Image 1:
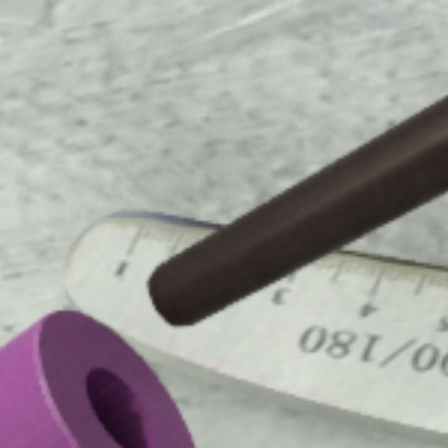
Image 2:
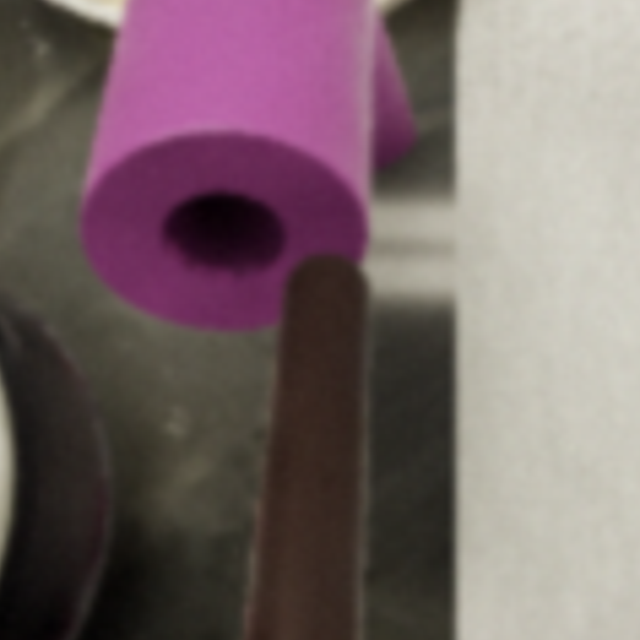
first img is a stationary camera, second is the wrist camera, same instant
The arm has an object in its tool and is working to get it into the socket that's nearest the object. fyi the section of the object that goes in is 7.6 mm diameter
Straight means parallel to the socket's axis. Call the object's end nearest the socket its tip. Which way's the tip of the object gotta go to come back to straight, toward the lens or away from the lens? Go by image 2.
Away

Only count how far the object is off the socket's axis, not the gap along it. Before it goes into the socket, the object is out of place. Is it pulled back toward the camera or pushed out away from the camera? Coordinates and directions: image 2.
Pulled back

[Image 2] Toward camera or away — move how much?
3.2 mm away from the camera.

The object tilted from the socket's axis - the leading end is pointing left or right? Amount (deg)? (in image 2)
right, 1 deg
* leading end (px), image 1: [158, 304]
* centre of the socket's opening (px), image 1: [121, 413]
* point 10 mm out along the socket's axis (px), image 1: [202, 357]
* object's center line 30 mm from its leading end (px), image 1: [424, 157]
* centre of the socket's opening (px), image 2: [223, 237]
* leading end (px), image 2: [328, 270]
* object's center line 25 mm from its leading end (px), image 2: [308, 547]
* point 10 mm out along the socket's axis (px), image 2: [214, 323]
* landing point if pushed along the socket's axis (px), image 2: [330, 214]
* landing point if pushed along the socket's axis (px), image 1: [106, 341]

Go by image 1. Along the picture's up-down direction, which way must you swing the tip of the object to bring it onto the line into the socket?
Downward

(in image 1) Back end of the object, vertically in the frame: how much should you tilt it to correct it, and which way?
6°, up

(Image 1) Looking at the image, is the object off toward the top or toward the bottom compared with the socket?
It's off toward the top of the image.

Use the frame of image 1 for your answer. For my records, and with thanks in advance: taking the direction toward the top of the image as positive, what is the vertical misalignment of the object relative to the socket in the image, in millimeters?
+6.4 mm
